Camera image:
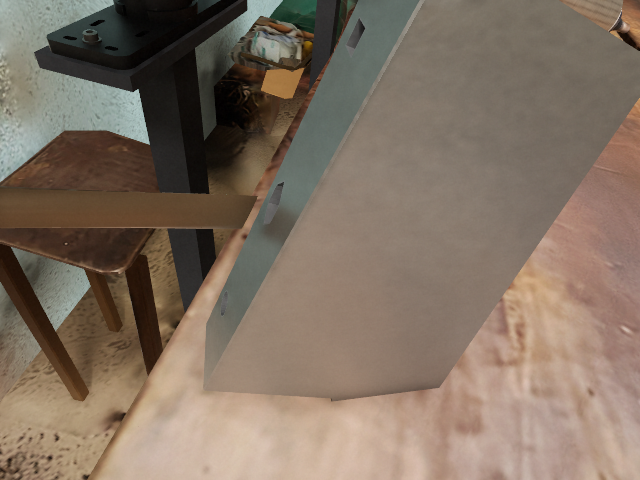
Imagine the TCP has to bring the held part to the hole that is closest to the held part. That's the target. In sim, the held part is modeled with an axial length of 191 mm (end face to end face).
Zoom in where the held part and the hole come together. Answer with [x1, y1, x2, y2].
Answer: [140, 100, 370, 330]
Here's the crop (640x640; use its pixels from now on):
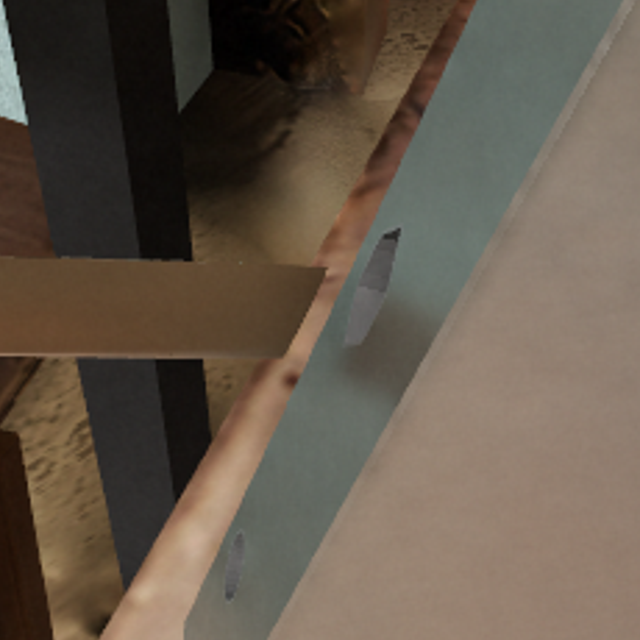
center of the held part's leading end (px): [304, 313]
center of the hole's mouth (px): [371, 287]
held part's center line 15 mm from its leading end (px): [171, 311]
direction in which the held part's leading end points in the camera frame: [0.75, -0.02, 0.66]
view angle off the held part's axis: 58 degrees
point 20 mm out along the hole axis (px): [169, 236]
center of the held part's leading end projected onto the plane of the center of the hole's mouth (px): [338, 322]
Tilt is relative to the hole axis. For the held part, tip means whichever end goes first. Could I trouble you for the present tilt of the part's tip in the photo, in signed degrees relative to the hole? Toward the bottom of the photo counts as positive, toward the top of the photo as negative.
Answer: -10°
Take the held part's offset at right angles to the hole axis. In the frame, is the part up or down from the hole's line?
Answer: It's down from the line in the frame.
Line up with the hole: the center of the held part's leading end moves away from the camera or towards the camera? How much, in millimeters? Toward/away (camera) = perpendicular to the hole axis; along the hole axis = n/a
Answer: 9.0 mm towards
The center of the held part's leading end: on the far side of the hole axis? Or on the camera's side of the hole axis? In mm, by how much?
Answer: 9.0 mm to the far side
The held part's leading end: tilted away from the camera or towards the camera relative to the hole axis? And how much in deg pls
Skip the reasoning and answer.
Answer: 19 degrees away
